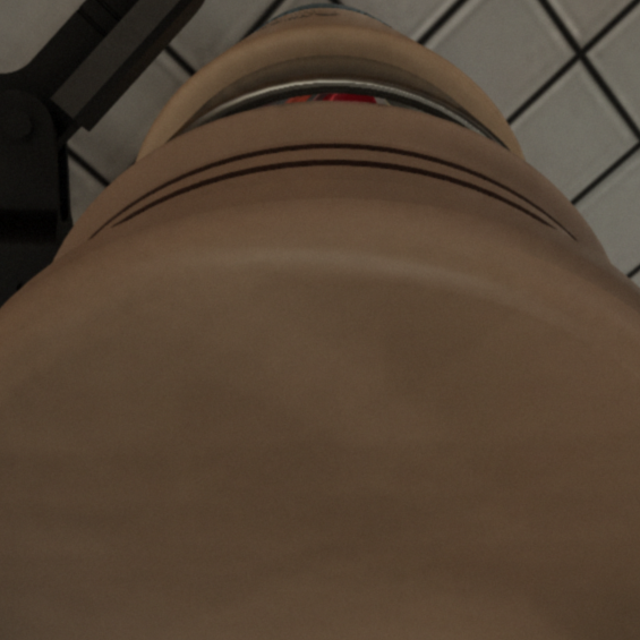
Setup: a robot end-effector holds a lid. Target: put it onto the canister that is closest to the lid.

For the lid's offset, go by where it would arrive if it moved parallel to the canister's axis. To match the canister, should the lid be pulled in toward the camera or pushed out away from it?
Pulled in
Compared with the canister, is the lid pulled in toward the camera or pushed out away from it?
Pushed out
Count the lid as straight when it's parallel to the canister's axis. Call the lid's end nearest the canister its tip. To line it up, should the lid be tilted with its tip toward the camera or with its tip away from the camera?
Tilt it 4° with its tip away from the camera.
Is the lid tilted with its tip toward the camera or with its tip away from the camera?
It's tilted 4° with its tip toward the camera.
